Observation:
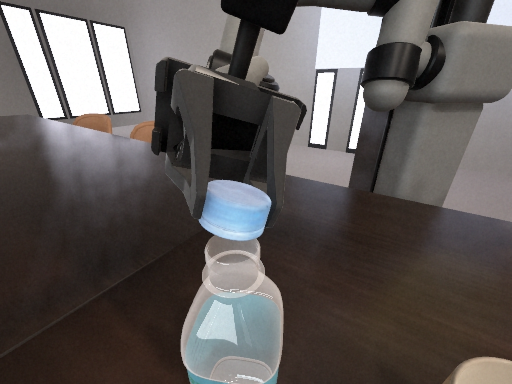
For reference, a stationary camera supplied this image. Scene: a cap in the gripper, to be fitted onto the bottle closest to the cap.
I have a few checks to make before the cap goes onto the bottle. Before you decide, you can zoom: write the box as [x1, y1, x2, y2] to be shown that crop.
[180, 160, 290, 270]
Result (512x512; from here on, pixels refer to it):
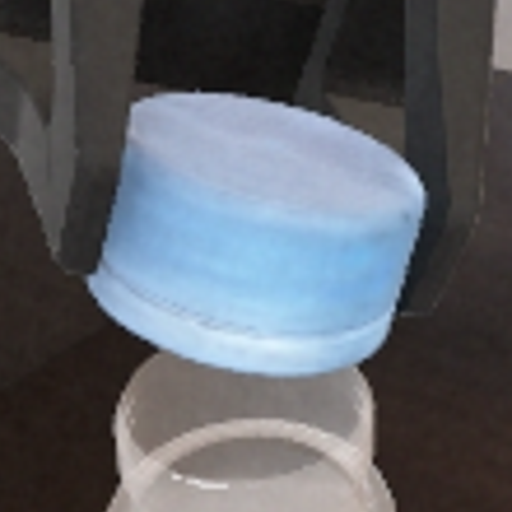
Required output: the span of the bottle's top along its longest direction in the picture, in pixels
259 px
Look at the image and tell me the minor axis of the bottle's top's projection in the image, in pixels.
165 px
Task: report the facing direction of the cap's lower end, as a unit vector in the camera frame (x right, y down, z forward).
[-0.26, 0.91, 0.31]
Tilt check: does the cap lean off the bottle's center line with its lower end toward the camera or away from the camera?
Toward
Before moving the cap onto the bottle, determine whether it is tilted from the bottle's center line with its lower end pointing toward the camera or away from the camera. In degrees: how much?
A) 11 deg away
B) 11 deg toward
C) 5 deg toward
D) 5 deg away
C
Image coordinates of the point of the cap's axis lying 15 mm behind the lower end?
(274, 152)
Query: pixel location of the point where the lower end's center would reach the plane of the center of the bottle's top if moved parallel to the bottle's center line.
(243, 396)
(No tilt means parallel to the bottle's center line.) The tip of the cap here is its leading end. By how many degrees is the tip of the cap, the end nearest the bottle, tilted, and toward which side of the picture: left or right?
15° to the left
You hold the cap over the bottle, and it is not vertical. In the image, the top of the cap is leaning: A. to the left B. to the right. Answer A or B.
B
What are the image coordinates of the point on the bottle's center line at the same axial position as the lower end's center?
(240, 293)
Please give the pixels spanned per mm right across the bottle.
9.6
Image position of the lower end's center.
(238, 290)
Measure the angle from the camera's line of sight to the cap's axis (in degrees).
63 deg
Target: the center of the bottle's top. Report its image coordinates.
(245, 400)
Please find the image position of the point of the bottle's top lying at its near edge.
(249, 493)
